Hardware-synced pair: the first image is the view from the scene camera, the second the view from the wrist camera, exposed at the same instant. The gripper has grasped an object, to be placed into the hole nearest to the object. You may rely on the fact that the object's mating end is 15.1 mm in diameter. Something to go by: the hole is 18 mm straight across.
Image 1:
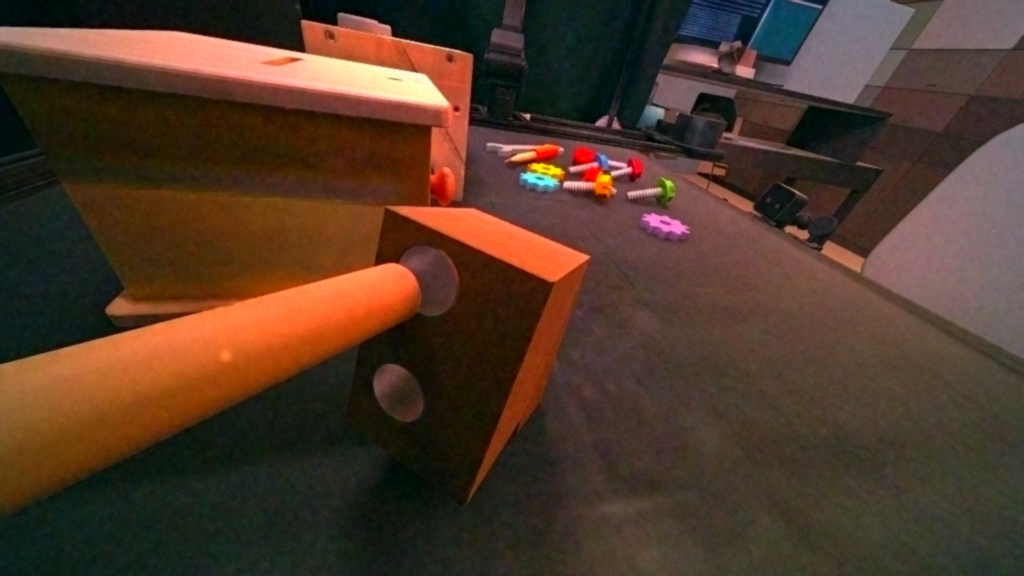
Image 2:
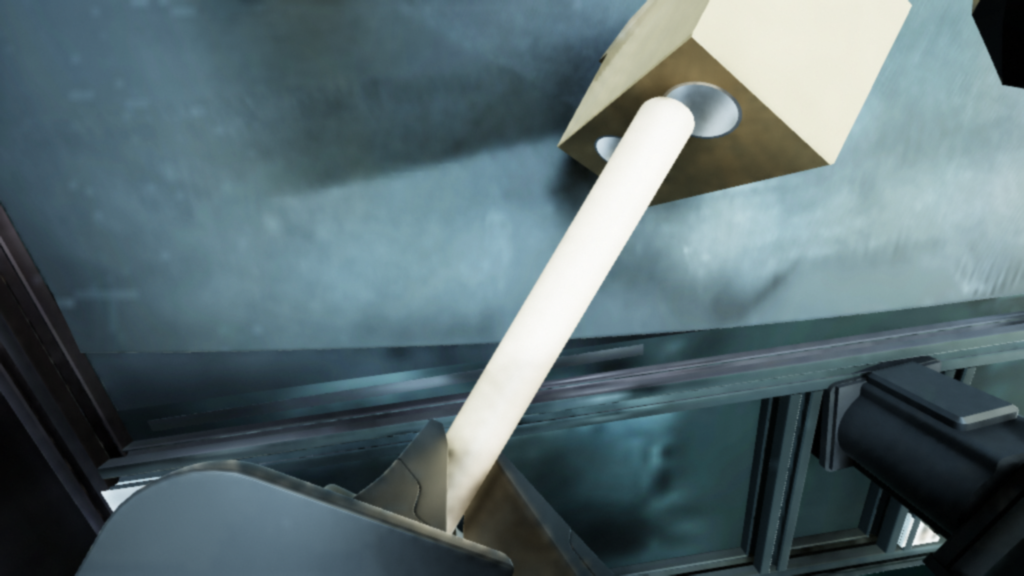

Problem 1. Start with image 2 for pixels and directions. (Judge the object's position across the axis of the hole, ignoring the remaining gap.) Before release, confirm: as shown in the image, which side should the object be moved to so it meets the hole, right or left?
Right
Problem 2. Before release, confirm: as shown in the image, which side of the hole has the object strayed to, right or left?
Left
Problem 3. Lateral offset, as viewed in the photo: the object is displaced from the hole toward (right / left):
Left
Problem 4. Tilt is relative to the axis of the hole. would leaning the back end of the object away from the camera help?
no
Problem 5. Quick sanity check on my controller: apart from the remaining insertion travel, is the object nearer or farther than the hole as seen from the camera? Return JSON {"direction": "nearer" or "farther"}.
{"direction": "farther"}
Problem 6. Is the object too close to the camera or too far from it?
Too far
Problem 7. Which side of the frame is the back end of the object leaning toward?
Left
